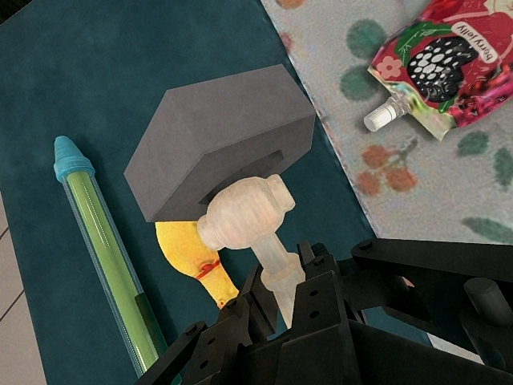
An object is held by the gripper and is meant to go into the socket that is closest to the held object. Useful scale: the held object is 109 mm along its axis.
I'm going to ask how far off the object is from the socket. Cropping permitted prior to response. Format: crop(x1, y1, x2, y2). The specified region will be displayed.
crop(100, 65, 420, 385)
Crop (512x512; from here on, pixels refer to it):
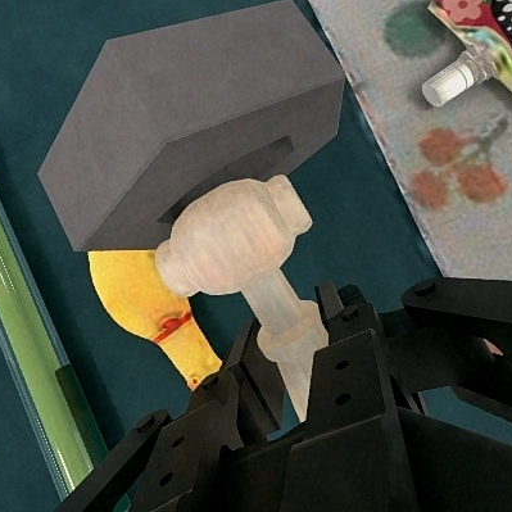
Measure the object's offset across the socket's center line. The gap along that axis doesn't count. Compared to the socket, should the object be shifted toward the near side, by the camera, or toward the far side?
Toward the far side, 13.1 mm.
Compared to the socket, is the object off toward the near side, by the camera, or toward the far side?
Toward the near side, 13.1 mm.
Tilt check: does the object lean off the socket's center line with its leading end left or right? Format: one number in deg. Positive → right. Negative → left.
-1.1
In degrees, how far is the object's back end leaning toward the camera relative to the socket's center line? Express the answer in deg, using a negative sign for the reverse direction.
-21.4
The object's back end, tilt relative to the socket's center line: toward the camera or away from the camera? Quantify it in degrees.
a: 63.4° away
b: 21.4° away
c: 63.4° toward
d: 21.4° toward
b
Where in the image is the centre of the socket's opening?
(228, 184)
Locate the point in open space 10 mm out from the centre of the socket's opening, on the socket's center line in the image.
(243, 208)
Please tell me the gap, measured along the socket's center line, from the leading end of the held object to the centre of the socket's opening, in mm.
2.9 mm
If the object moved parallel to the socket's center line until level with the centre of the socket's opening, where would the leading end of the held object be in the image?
(202, 185)
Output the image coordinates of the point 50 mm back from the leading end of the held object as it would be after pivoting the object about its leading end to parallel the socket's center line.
(294, 344)
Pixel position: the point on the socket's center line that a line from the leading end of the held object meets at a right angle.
(232, 191)
